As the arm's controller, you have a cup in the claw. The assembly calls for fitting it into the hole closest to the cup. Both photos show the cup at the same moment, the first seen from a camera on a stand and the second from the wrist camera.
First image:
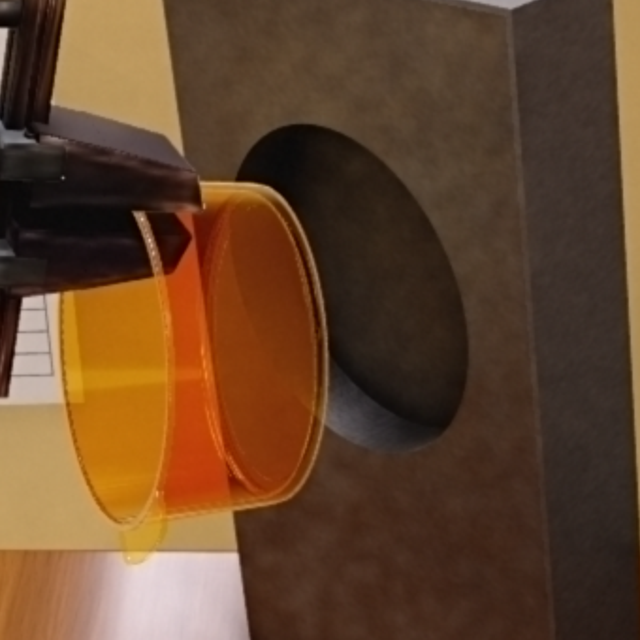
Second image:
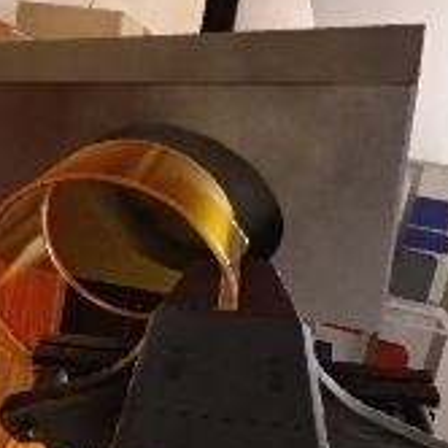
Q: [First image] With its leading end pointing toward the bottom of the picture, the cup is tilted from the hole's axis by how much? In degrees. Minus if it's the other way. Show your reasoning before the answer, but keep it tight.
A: Leading end at (265, 343)
30 mm back along its center line: (149, 351)
If it were straight, that would be at (170, 388)
The difference has a component of 42.2 px toward the top of the picture
At about 4.19 px/mm, that's 42.2 / 4.19 = 10.1 mm
Its tail end leans asin(10.1 / 30) = 20° that way, so its leading end points toward the bottom of the picture
Answer: 20
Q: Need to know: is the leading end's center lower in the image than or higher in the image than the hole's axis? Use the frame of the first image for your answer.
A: lower
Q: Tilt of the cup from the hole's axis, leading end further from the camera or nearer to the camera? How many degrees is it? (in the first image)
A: 10° nearer
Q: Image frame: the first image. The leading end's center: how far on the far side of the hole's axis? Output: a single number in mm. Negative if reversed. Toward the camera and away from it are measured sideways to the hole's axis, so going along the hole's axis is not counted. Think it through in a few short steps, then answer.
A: The first image: leading end at (265, 343), hole at (342, 291)
The second image: leading end at (137, 236), hole at (177, 210)
Let g be the gap along the axis, d the offset away from the first image's camera, and s the offset downward in the first image
s ≈ 3.5 mm
In the first image it looks 22.4 mm out along the axis: 0.81 g + 0.59 d = 22.4
In the second image it looks 15.7 mm out along the axis: 0.78 g - 0.31 d + 0.55 s = 15.7
Solving: g = 21.2 mm, d = 8.9 mm
Answer: 8.9
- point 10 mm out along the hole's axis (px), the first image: (312, 305)
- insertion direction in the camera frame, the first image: [0.77, -0.35, 0.53]
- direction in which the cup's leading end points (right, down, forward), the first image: [0.94, -0.06, 0.35]
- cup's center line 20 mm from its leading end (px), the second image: (122, 264)
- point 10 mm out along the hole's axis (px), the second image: (169, 228)
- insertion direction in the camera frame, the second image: [0.36, -0.73, 0.58]
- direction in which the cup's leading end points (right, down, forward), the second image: [0.22, -0.49, 0.85]
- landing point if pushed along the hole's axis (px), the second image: (157, 198)
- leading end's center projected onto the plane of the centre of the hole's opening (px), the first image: (329, 313)
